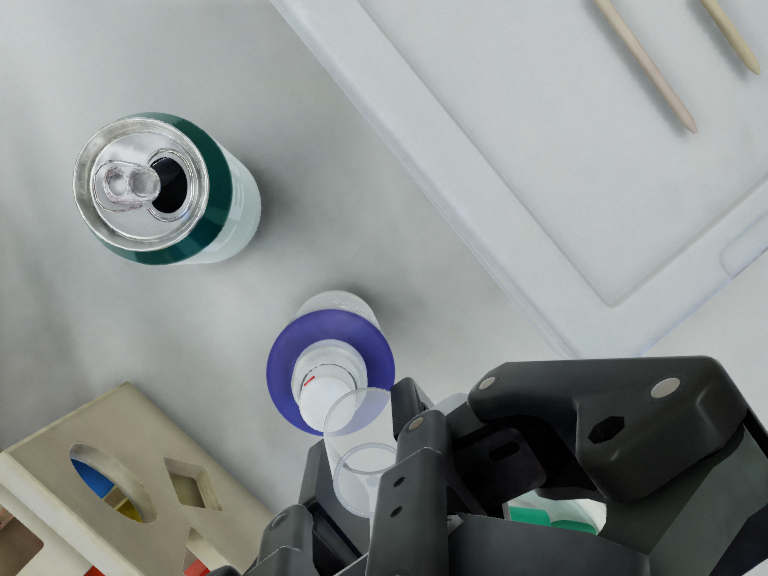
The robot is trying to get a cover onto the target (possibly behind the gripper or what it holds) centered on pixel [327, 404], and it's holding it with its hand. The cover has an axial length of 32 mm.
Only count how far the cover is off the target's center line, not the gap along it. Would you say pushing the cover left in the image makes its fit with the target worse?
No
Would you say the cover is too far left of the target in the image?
No
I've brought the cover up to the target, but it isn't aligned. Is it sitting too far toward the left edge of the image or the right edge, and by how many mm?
The right edge, 12.3 mm
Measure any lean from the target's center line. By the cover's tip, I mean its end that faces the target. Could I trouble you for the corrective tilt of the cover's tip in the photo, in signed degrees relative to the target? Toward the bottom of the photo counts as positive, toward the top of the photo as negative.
+6°
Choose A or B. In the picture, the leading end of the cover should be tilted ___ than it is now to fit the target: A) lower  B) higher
A
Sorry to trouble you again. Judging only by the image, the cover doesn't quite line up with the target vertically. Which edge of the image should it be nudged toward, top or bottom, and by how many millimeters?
Top, 3.3 mm
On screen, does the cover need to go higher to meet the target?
Yes
